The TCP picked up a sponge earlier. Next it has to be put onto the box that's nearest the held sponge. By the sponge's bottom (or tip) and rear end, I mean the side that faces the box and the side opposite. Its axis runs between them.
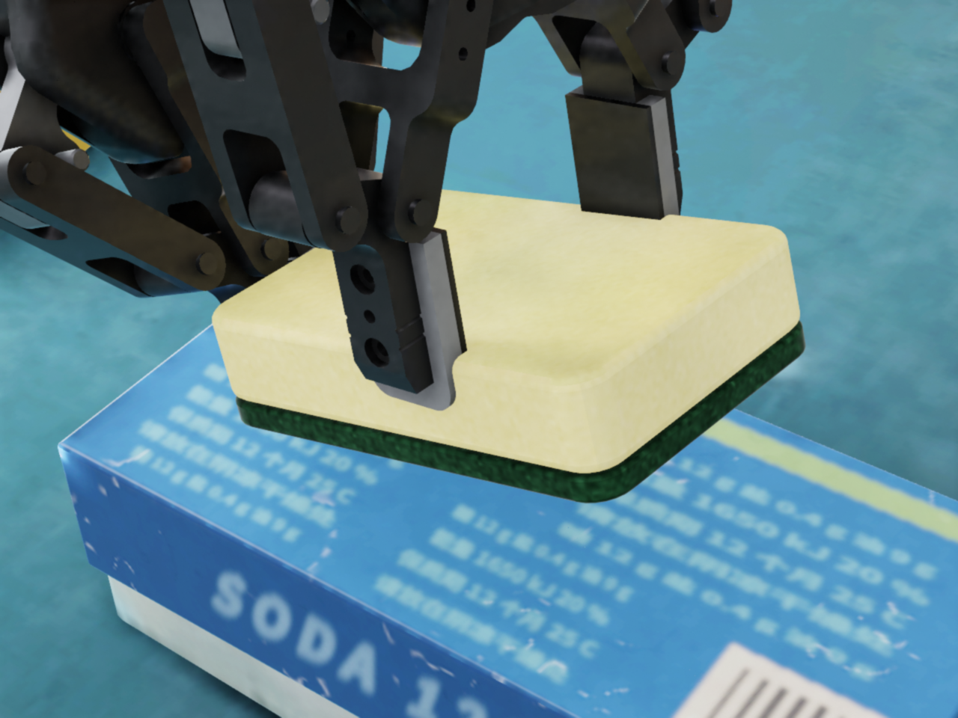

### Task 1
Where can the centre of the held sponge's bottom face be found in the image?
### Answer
(515, 383)

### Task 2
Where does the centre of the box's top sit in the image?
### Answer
(542, 496)

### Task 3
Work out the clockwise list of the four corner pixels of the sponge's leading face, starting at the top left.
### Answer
(227, 423), (442, 284), (821, 341), (608, 511)

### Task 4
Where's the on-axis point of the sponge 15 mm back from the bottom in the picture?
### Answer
(500, 321)

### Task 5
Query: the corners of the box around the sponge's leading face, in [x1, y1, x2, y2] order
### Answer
[227, 284, 821, 511]

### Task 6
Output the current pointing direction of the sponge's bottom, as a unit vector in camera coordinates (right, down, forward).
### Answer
[0.22, 0.89, 0.41]

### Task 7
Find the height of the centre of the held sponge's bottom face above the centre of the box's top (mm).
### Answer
38.3

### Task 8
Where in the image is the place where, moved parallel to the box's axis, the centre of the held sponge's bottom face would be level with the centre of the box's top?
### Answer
(525, 512)

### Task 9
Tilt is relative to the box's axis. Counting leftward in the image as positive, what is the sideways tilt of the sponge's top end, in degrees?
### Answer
8°

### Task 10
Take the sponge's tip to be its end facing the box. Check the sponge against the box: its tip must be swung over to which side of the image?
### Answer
Left

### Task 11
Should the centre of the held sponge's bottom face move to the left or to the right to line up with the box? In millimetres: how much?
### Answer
4.1 mm right

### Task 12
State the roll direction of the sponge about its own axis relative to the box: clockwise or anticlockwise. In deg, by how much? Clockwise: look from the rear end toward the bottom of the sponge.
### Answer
2° clockwise

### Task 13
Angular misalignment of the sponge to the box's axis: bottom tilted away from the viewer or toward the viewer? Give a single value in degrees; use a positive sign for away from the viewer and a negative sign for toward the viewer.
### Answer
-14

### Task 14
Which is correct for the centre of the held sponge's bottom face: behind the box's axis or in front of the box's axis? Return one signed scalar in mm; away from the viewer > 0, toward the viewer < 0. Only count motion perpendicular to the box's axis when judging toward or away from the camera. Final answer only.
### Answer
-5.0

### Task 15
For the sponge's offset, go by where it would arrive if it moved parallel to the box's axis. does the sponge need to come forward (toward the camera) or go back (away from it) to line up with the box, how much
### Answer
back, 5.0 mm
